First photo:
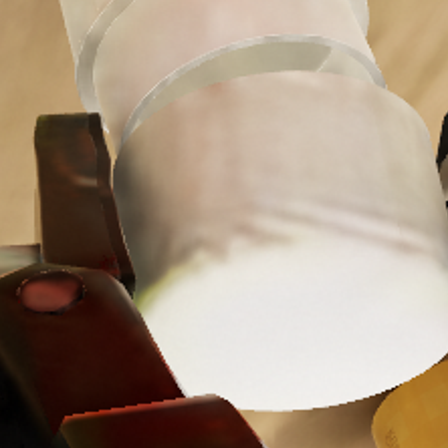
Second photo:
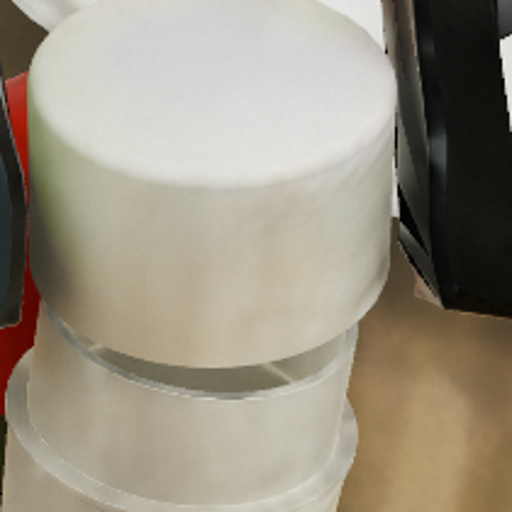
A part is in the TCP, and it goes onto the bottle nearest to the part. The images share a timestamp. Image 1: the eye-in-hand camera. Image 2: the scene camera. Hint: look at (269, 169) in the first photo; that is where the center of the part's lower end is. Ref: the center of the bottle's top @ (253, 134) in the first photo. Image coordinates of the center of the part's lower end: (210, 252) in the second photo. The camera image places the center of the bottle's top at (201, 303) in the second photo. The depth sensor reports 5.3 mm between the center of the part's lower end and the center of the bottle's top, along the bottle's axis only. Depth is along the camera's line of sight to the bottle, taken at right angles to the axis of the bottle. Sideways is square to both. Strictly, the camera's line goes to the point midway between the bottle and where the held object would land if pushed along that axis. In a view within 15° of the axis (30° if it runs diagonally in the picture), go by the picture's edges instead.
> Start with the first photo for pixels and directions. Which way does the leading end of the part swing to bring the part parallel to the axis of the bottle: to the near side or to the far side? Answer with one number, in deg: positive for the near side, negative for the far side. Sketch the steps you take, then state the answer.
If it were straight, the part would be seen about 53° from end-on
It's seen about 56° from end-on
Its rear end leans 56 - 53 = 3° to the far side, so its leading end points to the near side
=> -3
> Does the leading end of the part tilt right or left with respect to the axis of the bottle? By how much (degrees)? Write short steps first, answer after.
Leading end at (269, 169)
20 mm back along its center line: (299, 339)
If it were straight, that would be at (328, 328)
The difference has a component of 31.7 px left
At about 10.61 px/mm, that's 31.7 / 10.61 = 3.0 mm
Its rear end leans asin(3.0 / 20) = 9° that way, so its leading end points right
=> right, 9°
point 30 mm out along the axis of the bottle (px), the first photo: (342, 372)
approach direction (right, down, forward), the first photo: [-0.13, -0.69, 0.72]
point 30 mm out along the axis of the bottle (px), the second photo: (246, 12)
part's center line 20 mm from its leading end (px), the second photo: (213, 68)
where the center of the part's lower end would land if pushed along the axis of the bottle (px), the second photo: (203, 301)
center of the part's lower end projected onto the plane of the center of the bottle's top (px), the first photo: (255, 132)
